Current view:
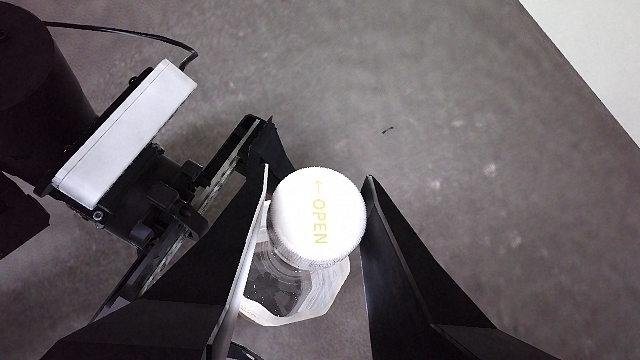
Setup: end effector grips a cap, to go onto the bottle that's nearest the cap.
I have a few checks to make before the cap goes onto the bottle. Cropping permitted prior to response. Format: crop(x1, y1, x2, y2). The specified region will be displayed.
crop(200, 140, 370, 310)
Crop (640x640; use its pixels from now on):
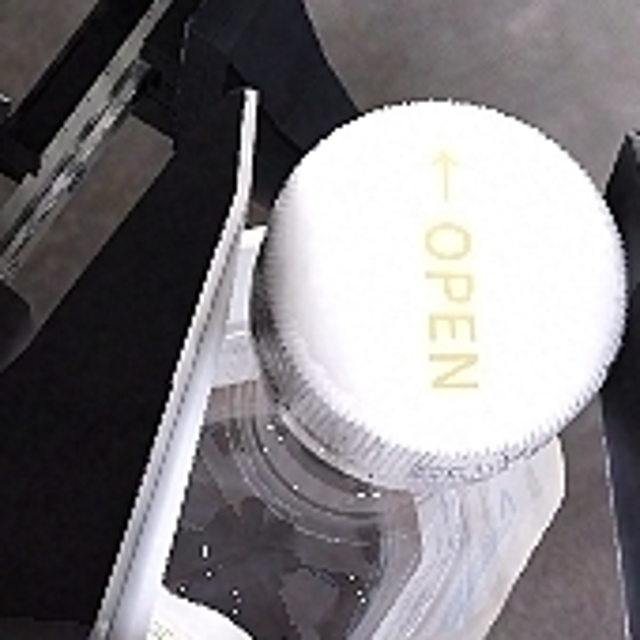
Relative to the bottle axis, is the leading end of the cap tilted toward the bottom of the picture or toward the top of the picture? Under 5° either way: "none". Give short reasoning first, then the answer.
Leading end at (418, 321)
10 mm back along its center line: (440, 286)
If it were straight, that would be at (438, 293)
The difference has a component of 6.5 px toward the top of the picture
At about 11.83 px/mm, that's 6.5 / 11.83 = 0.5 mm
Its back end leans asin(0.5 / 10) = 3° that way, so its leading end points toward the bottom of the picture
Final answer: none
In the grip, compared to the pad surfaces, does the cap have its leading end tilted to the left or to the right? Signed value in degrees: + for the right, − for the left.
0
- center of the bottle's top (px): (379, 380)
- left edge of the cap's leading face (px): (247, 313)
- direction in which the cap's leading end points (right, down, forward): [-0.20, 0.39, 0.90]
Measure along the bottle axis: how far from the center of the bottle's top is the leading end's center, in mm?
Hard to tell when looking along the axis: roughly 21 to 38 mm. A side view would settle it.
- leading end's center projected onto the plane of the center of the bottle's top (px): (372, 386)
